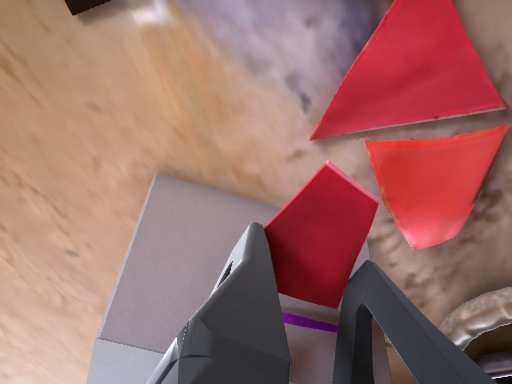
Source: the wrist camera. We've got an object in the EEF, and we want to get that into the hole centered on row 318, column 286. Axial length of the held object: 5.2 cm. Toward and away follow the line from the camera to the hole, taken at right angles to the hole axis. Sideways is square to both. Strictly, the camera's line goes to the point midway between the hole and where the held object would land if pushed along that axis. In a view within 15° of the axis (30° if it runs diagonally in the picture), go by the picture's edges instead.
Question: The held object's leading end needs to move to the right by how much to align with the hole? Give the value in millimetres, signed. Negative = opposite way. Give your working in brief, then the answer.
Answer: Leading end at (280, 292), hole at (286, 318)
Gap along the axis ≈ 14.6 mm
Pushed straight in, it lands at (267, 320)
Its miss has a component of 17.1 px to the left
Scale that way ≈ 2.86 px/mm
Offset = 17.1 / 2.86 = 6.0 mm
Final answer: 6.0
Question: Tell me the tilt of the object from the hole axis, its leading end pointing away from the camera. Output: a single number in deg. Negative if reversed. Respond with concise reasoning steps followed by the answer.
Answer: Leading end at (280, 292)
50 mm back along its center line: (351, 177)
If it were straight, that would be at (336, 175)
The difference has a component of 5.3 px further from the camera
At about 1.75 px/mm, that's 5.3 / 1.75 = 3.0 mm
Its tail end leans asin(3.0 / 50) = 3° that way, so its leading end points nearer to the camera
Final answer: -3
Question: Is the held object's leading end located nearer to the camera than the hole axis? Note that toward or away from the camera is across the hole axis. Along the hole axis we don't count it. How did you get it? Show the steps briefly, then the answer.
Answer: Leading end at (280, 292), hole at (286, 318)
Gap along the axis ≈ 14.6 mm
Pushed straight in, it lands at (267, 320)
Its miss has a component of 10.9 px nearer to the camera
Scale that way ≈ 2.07 px/mm
Offset = 10.9 / 2.07 = 5.3 mm
Final answer: Yes
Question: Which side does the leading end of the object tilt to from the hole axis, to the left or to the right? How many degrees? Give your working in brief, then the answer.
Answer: Leading end at (280, 292)
50 mm back along its center line: (351, 177)
If it were straight, that would be at (336, 175)
The difference has a component of 14.8 px to the right
At about 3.54 px/mm, that's 14.8 / 3.54 = 4.2 mm
Its tail end leans asin(4.2 / 50) = 5° that way, so its leading end points to the left
Final answer: Left, 5 degrees
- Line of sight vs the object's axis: 50 degrees
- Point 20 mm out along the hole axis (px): (306, 280)
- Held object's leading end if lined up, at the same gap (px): (300, 291)
